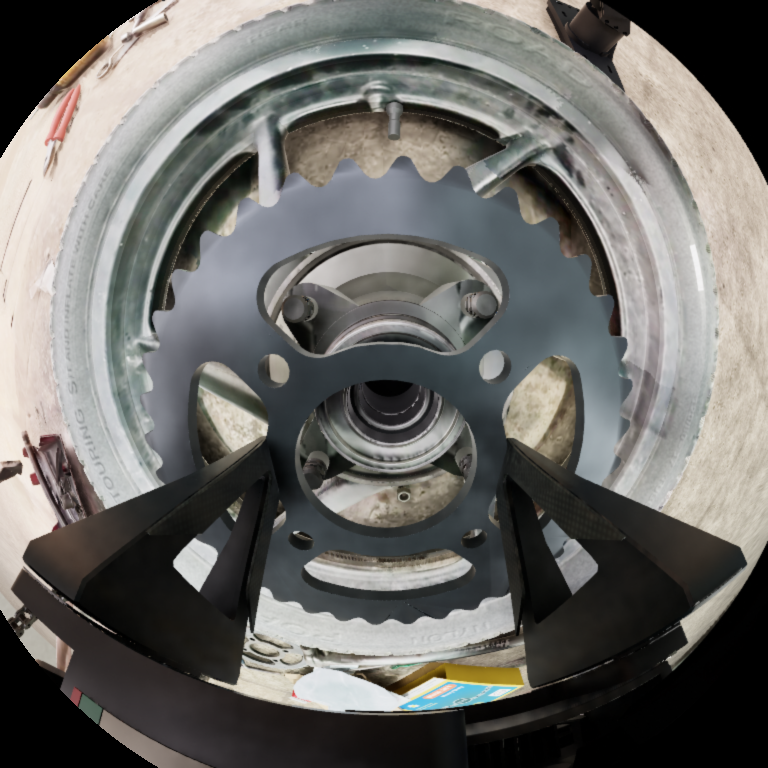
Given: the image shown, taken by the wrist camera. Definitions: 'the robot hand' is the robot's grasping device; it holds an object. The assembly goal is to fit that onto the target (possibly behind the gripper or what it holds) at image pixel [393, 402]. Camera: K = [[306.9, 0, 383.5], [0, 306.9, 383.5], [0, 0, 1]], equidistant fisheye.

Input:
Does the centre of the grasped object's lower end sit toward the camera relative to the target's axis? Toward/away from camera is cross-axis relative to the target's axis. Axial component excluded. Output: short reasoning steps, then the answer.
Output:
Leading end at [385, 461], target at [393, 402]
Gap along the axis ≈ 7.6 mm
Pushed straight on, it lands at [385, 451]
Its miss has a component of 48.4 px away from the camera
Scale that way ≈ 2.66 px/mm
Offset = 48.4 / 2.66 = 18.2 mm
Answer: no
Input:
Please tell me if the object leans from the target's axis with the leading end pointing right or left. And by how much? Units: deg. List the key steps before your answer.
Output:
Leading end at [385, 461]
10 mm back along its center line: [385, 477]
If it were straight, that would be at [386, 476]
The difference has a component of 0.5 px left
At about 3.27 px/mm, that's 0.5 / 3.27 = 0.2 mm
Its back end leans asin(0.2 / 10) = 1° that way, so its leading end points right
Answer: 1° right
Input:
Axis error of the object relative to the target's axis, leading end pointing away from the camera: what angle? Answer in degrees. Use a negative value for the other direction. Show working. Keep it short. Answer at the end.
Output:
Leading end at [385, 461]
10 mm back along its center line: [385, 477]
If it were straight, that would be at [386, 476]
The difference has a component of 0.3 px away from the camera
At about 2.76 px/mm, that's 0.3 / 2.76 = 0.1 mm
Its back end leans asin(0.1 / 10) = 1° that way, so its leading end points toward the camera
Answer: -1
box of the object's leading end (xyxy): [148, 163, 623, 617]
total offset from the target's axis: 18.6 mm
